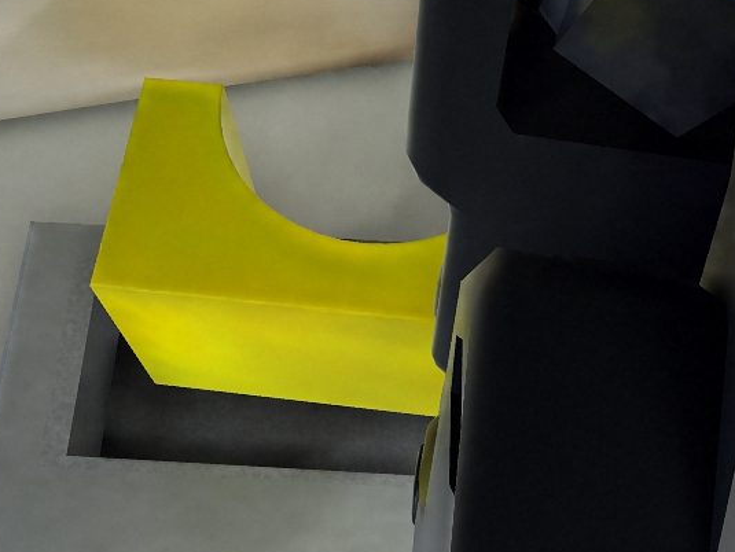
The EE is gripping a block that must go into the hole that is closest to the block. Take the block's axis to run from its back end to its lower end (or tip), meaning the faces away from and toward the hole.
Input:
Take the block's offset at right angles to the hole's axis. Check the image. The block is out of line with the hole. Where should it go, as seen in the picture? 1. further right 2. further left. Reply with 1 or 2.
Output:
2
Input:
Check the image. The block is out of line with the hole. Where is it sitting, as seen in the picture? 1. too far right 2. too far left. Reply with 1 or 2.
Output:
1
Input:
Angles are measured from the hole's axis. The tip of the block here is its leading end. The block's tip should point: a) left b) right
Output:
a
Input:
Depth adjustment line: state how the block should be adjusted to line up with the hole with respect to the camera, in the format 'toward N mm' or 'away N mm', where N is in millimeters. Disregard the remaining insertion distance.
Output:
toward 5.4 mm
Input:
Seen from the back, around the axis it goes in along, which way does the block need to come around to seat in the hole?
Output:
Counterclockwise
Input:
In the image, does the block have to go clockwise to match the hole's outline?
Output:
No.
